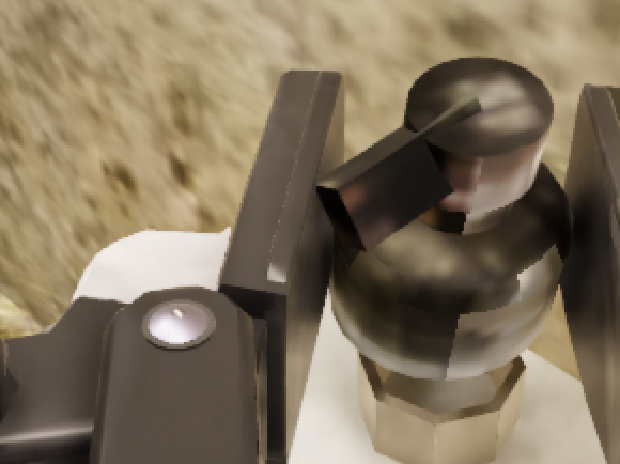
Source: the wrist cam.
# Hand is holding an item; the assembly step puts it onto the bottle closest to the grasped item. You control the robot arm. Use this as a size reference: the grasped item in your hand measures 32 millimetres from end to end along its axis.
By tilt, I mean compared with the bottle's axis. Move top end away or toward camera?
away
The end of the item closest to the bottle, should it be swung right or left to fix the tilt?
It should be swung right.
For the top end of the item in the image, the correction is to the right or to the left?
left
